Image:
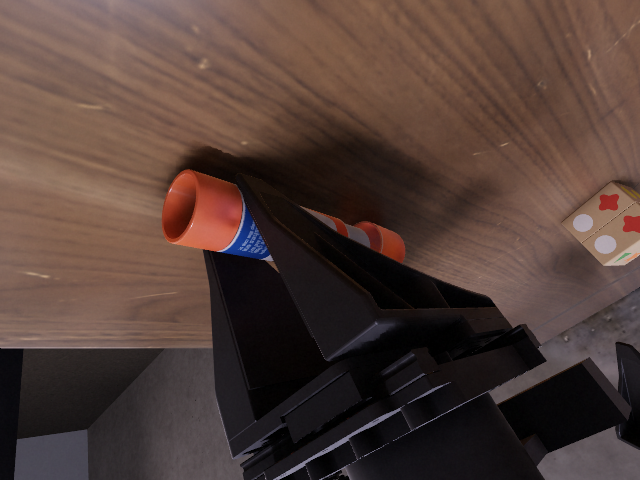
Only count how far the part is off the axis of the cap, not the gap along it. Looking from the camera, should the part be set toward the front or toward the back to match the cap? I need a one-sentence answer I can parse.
It should be set toward the back.
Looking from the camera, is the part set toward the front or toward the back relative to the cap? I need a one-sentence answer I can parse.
It is set toward the front.
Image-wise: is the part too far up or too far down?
Too far down
